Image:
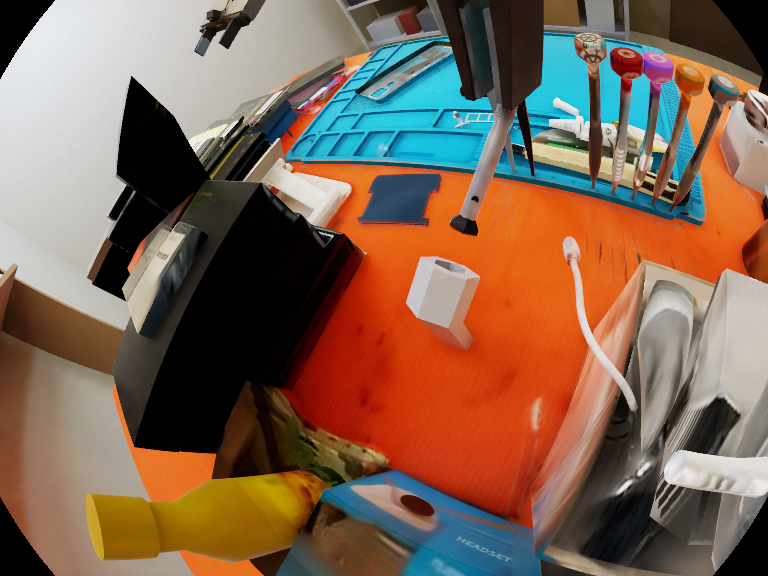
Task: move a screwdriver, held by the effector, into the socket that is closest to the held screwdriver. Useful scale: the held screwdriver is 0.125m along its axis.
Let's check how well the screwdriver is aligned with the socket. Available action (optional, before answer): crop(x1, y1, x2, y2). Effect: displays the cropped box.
crop(380, 150, 570, 340)
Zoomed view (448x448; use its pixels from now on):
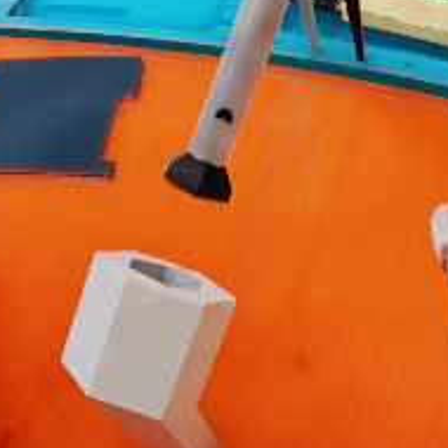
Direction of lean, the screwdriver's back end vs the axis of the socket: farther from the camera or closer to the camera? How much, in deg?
8° closer
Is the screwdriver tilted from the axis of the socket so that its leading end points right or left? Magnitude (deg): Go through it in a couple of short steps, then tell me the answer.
Leading end at [194, 189]
30 mm back along its center line: [248, 48]
If it were straight, that would be at [239, 46]
The difference has a component of 9.3 px right
At about 5.24 px/mm, that's 9.3 / 5.24 = 1.8 mm
Its back end leans asin(1.8 / 30) = 3° that way, so its leading end points left
So: 3° left
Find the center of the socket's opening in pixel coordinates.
[167, 275]
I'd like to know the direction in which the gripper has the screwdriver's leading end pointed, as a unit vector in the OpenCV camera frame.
[-0.27, 0.84, 0.47]
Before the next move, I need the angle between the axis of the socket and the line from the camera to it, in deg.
78
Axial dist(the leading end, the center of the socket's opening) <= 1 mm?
No
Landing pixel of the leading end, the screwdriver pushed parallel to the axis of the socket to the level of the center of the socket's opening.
[166, 274]
